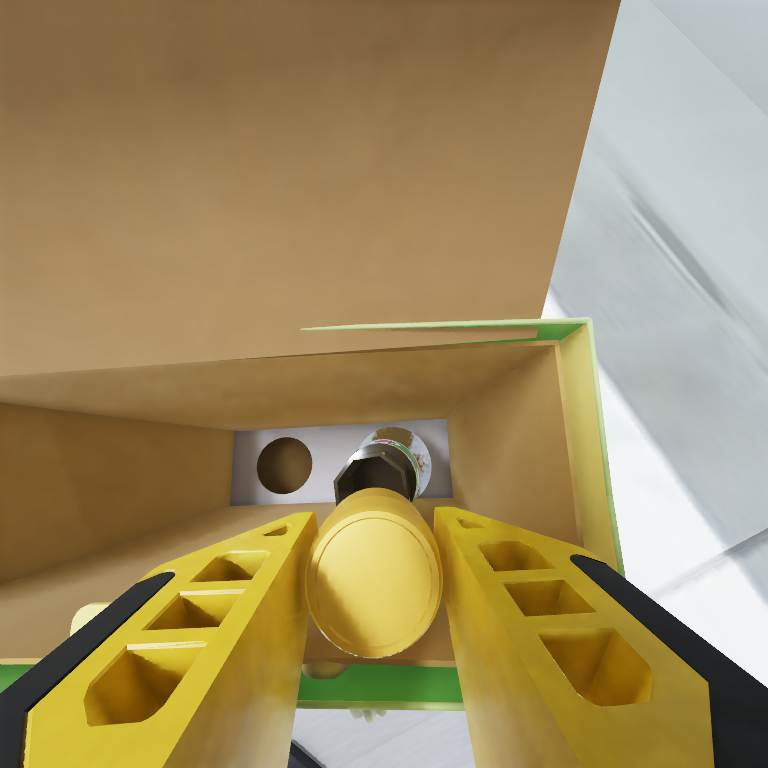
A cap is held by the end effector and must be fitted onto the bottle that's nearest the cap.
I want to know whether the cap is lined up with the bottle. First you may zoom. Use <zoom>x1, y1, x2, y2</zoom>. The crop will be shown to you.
<zoom>210, 460, 510, 760</zoom>
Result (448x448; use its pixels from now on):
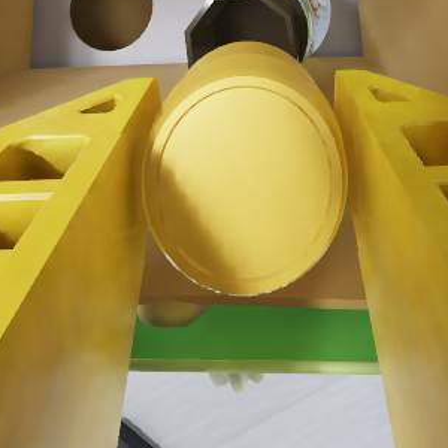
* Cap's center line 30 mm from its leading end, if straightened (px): (226, 176)
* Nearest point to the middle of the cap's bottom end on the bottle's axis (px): (236, 50)
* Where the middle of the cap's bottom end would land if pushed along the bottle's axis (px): (250, 112)
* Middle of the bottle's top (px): (240, 46)
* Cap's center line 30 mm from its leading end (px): (245, 170)
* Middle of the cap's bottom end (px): (247, 120)

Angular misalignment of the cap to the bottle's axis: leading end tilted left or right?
Left

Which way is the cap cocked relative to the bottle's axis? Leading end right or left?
Left
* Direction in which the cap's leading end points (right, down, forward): [-0.01, 0.22, 0.98]

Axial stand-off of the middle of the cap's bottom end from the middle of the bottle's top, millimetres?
Unclear when looking along the axis: probably 3 to 16 mm. A look from the side would help.

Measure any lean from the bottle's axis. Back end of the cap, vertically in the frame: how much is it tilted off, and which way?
1.7°, up

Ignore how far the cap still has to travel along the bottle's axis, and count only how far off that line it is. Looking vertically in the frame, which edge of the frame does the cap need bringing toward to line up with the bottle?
The top edge

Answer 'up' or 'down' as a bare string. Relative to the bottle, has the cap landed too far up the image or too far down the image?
down

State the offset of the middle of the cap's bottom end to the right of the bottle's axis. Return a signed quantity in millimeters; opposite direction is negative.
2.5

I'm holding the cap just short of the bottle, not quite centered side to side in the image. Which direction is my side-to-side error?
Rightward.
